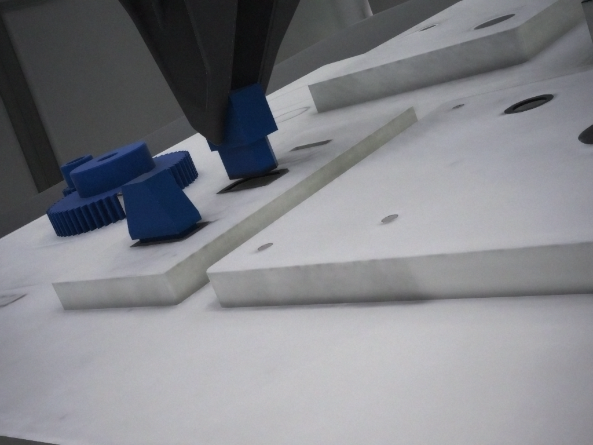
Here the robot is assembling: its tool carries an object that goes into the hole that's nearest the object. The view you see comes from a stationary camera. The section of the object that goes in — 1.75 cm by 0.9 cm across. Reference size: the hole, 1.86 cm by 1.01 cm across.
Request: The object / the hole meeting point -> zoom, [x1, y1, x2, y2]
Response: [160, 80, 330, 250]
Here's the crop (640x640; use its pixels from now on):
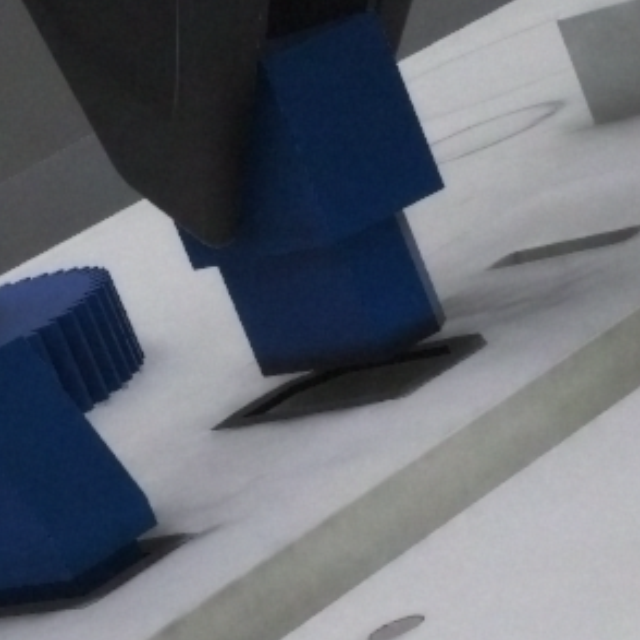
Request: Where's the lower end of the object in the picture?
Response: (364, 346)
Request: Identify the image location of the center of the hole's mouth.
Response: (357, 379)
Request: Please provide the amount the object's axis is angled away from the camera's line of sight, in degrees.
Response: 80.5°
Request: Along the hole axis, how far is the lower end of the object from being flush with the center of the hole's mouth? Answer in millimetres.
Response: 1.8 mm
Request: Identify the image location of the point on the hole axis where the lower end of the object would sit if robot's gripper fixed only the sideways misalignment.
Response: (348, 358)
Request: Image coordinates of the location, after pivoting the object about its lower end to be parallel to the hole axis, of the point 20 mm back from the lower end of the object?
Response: (270, 113)
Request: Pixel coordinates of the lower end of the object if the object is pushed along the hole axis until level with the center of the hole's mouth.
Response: (372, 367)
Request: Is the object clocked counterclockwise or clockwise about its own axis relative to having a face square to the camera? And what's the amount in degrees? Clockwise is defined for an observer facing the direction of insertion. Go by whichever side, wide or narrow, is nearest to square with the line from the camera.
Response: counterclockwise, 33.8°
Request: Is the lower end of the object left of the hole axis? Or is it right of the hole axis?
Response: right
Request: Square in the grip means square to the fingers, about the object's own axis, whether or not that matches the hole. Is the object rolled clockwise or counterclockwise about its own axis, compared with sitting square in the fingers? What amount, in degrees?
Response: clockwise, 3.2°
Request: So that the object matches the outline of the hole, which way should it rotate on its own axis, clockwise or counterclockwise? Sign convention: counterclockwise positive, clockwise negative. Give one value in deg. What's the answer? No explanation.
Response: 9.8
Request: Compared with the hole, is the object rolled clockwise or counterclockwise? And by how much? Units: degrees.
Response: clockwise, 9.8°
